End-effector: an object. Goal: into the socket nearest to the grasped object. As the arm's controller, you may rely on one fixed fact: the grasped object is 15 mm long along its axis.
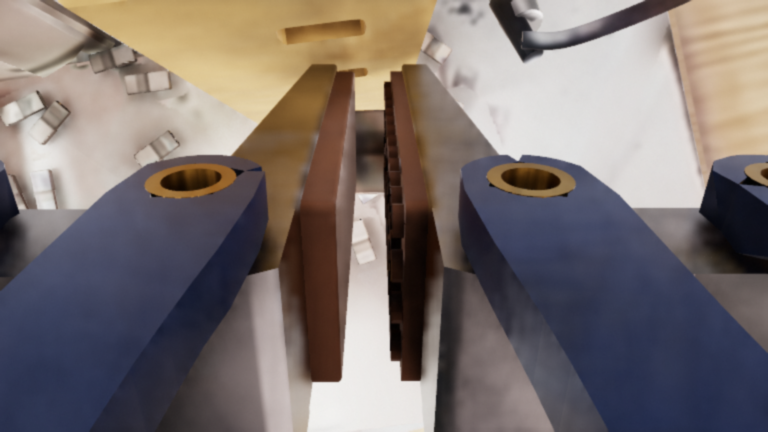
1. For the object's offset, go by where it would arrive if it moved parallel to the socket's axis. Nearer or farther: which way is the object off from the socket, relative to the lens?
Nearer

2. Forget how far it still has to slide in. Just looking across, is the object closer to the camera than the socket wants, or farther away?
closer

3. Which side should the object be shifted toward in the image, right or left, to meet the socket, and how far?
Left, 5 mm

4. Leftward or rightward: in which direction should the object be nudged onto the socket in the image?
Leftward

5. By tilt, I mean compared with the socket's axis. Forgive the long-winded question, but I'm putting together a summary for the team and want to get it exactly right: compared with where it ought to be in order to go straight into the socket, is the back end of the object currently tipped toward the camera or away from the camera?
Toward

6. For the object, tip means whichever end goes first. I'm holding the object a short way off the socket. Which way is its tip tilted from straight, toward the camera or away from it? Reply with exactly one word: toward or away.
away

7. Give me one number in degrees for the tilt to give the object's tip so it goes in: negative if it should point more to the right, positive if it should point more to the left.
+6°

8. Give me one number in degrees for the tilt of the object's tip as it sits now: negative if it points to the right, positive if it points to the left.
-6°
